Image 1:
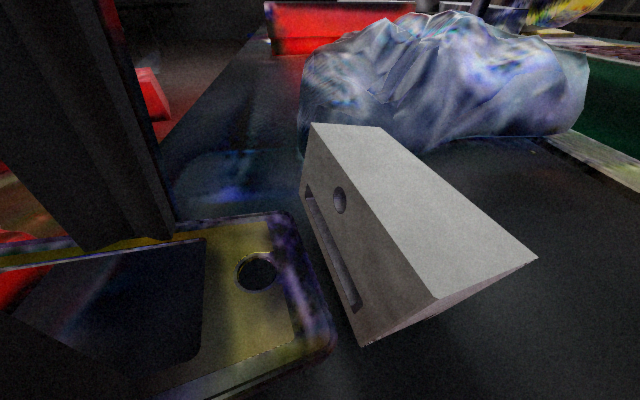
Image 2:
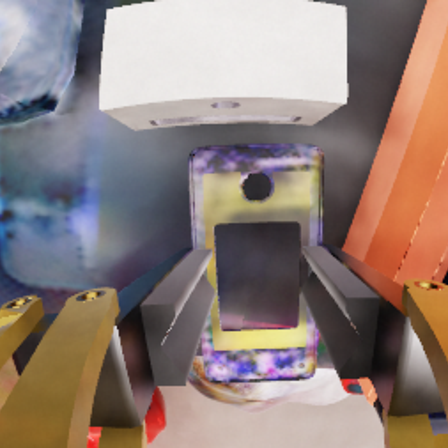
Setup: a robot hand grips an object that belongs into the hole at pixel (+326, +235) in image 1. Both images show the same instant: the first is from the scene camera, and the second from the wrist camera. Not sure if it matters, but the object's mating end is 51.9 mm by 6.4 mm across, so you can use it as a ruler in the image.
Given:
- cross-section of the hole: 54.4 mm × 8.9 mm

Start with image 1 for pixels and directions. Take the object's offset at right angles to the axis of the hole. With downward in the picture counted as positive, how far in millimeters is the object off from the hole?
+8.9 mm

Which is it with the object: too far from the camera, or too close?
Too close to the camera, 8.3 mm.

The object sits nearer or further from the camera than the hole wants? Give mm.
Nearer, 8.3 mm.

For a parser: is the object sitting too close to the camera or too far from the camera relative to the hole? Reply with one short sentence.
It is too close to the camera.
